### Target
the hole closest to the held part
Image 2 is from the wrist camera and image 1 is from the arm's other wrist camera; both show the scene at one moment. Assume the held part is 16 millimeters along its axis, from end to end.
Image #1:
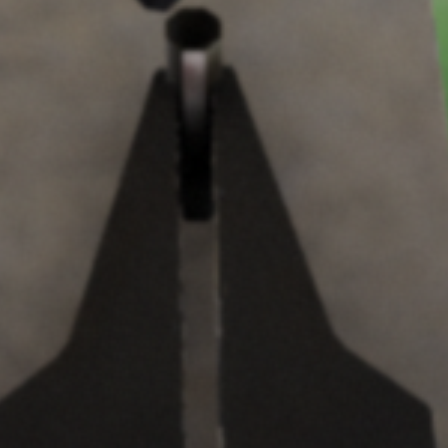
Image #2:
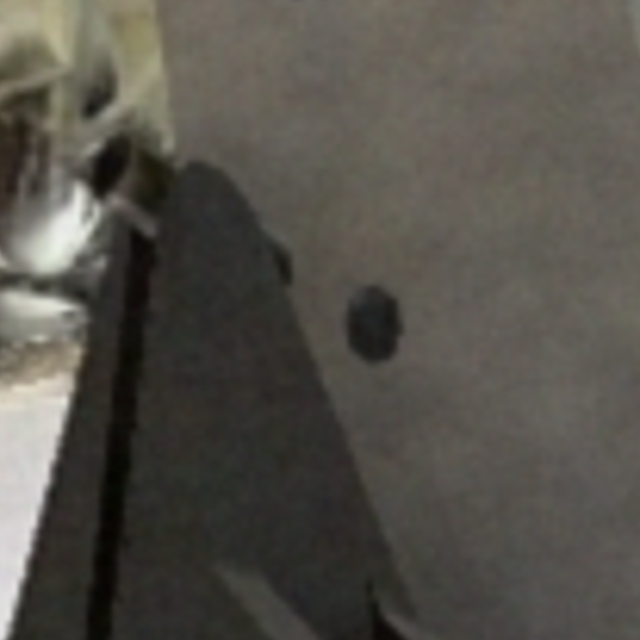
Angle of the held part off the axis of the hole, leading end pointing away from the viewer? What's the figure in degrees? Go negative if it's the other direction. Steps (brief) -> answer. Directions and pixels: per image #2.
If it were straight, the held part would be seen about 32° from end-on
It's seen about 52° from end-on
Its back end leans 52 - 32 = 20° away from the viewer, so its leading end points toward the viewer
Answer: -20

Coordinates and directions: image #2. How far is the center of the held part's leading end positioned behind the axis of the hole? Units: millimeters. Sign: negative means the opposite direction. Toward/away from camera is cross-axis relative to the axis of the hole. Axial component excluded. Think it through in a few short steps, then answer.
Image #2: leading end at x=271, y=273, hole at x=373, y=324
Image #1: leading end at x=196, y=198, hole at x=155, y=301
Let g be the gap along the axis, d the offset away from image #2's camera, and s the offset downward in image #2
s ≈ 0.0 mm
In image #2 it looks 7.8 mm out along the axis: 0.48 g + 0.88 d = 7.8
In image #1 it looks 0.1 mm across the axis (right is positive): -0.94 d - 0.33 s = 0.1
Solving: g = 16.4 mm, d = -0.1 mm
Answer: -0.1

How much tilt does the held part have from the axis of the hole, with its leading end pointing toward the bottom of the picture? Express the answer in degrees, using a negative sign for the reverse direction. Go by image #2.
6
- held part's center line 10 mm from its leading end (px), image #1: x=194, y=97
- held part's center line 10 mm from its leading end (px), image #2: x=175, y=209
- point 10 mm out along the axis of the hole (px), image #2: x=313, y=294
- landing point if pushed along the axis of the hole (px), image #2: x=374, y=324
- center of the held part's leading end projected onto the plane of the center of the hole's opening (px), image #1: x=157, y=302
